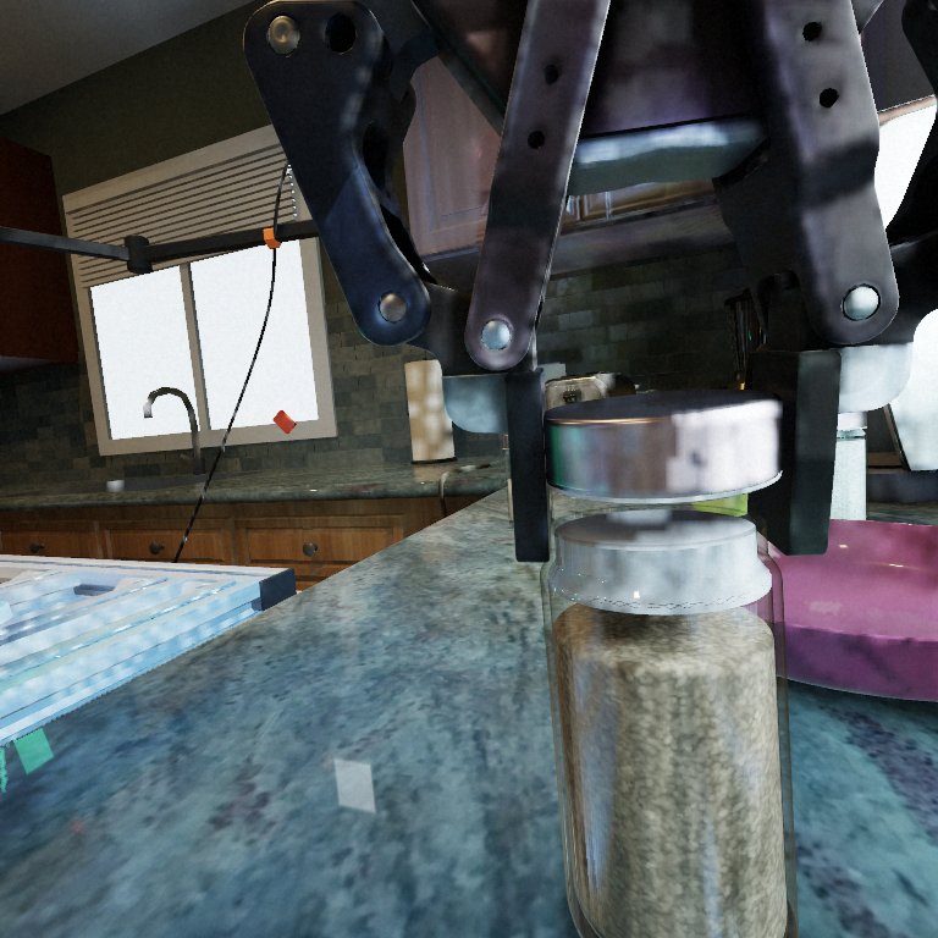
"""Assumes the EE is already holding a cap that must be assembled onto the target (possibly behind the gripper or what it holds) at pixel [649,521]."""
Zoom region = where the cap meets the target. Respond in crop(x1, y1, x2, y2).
crop(460, 330, 820, 690)
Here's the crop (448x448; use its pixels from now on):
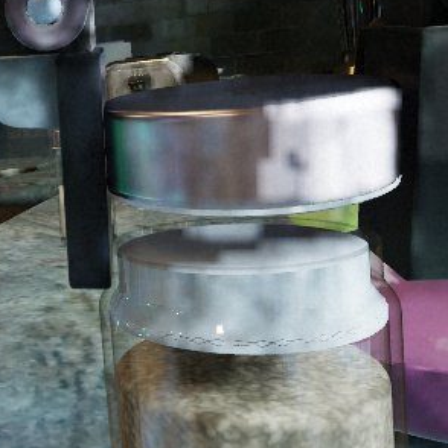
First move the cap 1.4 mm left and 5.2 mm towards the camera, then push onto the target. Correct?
Not yet. Tilt the cap's top 7 degrees away from the camera, pivoting on its lower end. Then make that move, and guide it straight on.
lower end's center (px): x=241, y=179
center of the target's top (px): x=235, y=237
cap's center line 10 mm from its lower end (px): x=238, y=118
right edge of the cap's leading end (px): x=399, y=173
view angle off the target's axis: 78 degrees
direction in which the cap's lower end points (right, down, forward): [0.11, 0.97, 0.19]
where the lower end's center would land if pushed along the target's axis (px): x=244, y=231
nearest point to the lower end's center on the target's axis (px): x=232, y=184
